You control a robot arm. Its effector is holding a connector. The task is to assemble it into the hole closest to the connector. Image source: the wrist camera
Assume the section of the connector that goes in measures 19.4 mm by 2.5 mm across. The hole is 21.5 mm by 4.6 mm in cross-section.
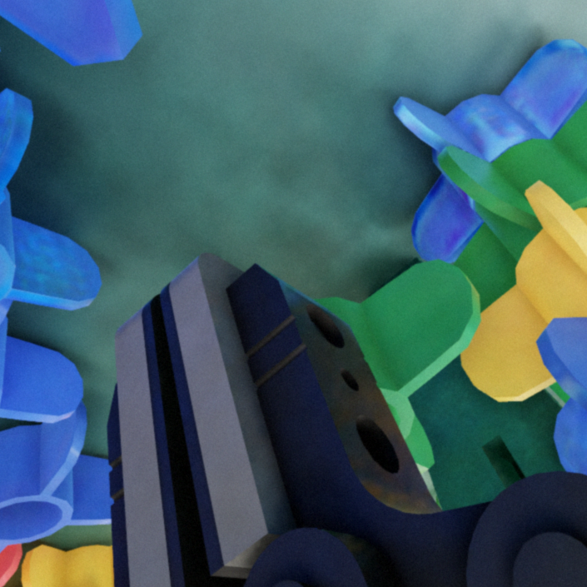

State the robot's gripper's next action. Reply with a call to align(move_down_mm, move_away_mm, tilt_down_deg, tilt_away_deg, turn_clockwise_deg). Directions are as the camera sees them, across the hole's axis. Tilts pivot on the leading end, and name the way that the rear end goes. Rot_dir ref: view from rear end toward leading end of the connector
align(0.2, -13.3, 3, -5, -1)
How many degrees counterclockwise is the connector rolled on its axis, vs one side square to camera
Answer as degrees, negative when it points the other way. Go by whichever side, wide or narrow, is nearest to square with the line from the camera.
-31
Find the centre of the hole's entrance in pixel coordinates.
x=517, y=486
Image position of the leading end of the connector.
x=421, y=440
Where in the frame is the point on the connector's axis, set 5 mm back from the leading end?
x=407, y=432
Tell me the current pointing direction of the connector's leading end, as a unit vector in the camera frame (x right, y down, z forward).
[0.60, 0.51, 0.62]
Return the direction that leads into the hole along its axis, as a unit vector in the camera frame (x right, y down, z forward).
[0.56, 0.44, 0.70]
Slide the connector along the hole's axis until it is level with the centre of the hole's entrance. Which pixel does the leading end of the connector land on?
x=461, y=459
